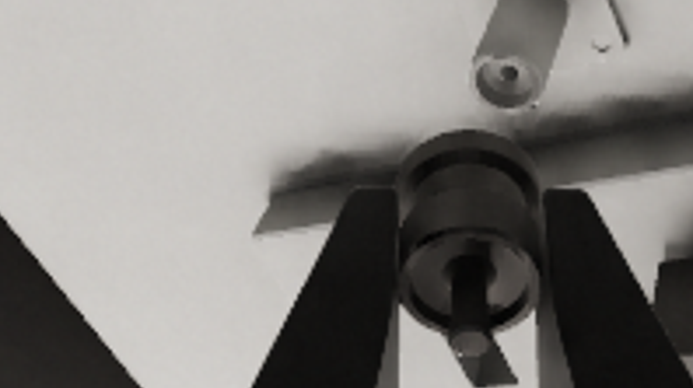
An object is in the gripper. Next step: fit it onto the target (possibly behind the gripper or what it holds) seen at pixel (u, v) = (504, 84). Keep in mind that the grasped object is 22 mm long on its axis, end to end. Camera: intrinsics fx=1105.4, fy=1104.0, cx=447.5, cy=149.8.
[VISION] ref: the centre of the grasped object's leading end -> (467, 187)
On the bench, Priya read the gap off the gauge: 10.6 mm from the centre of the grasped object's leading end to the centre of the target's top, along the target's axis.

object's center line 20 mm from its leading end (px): (470, 325)
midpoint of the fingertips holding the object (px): (462, 217)
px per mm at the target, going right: 9.5
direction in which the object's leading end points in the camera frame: [0.00, -0.57, 0.82]
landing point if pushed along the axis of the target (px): (491, 124)

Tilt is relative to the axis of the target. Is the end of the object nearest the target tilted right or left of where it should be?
left

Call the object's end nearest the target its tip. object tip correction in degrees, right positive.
13

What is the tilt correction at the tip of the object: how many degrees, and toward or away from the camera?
9° toward the camera

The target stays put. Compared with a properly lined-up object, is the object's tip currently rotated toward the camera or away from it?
The tip is rotated 9° away from the camera.

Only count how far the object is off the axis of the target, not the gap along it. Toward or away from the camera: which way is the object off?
Away from the camera
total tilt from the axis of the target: 16 degrees
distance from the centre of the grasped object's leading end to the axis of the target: 5.7 mm
